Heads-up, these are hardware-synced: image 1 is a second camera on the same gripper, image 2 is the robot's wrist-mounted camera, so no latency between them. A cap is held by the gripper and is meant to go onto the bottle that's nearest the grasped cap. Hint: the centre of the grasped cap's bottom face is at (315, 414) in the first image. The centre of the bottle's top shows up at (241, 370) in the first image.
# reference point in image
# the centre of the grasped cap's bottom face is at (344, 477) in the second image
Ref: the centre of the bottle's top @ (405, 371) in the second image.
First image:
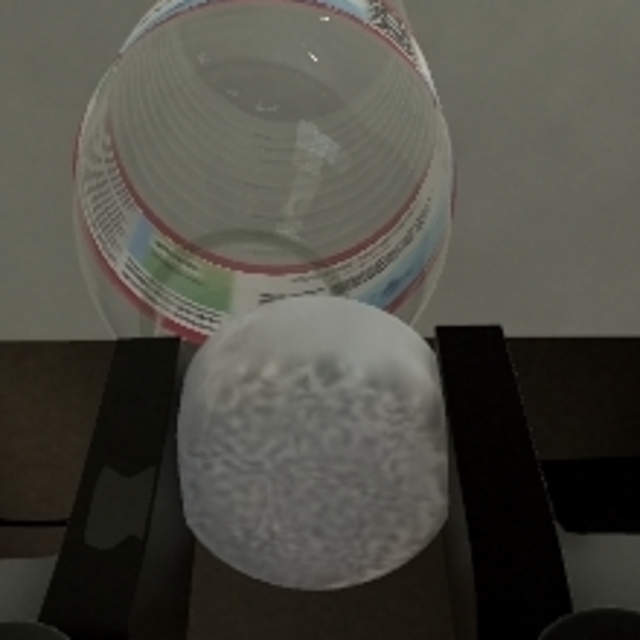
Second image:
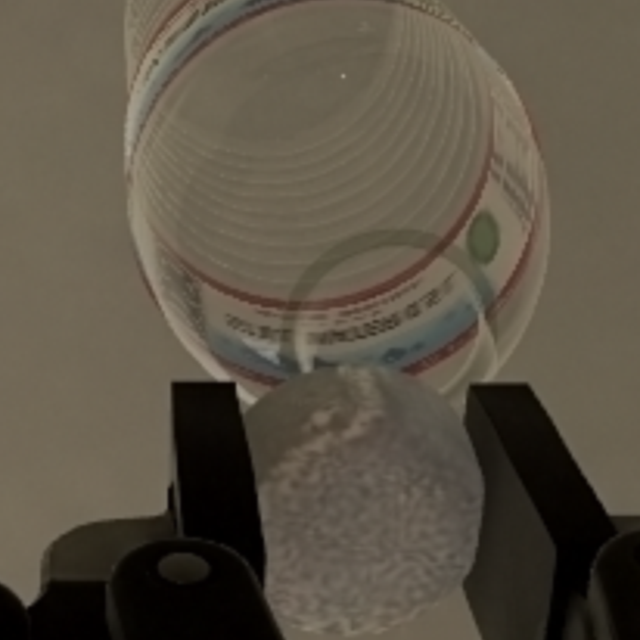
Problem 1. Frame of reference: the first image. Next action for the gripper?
Shift the cap 8.6 mm left and 5.7 mm away from the camera. Then guide it straight on.
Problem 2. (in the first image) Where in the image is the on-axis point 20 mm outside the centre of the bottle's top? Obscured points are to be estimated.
(228, 472)
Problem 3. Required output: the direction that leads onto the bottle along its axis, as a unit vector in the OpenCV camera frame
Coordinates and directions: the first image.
[0.01, -0.43, 0.90]
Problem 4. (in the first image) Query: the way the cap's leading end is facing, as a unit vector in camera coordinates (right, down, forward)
[0.02, -0.42, 0.91]
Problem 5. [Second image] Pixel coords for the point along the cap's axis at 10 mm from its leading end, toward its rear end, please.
(357, 526)
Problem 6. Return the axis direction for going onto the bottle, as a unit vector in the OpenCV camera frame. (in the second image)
[-0.02, -0.38, 0.92]
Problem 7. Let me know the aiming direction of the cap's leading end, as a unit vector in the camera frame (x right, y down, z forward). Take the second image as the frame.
[-0.02, -0.39, 0.92]
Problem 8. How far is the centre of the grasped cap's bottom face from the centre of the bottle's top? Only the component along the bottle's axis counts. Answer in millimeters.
16.8 mm
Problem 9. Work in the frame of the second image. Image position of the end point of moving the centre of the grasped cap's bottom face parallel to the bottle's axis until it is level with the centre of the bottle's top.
(325, 406)
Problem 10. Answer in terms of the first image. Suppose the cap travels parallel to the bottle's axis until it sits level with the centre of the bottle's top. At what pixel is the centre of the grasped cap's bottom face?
(316, 333)
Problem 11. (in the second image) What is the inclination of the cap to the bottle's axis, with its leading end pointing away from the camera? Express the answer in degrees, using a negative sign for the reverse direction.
-0.6
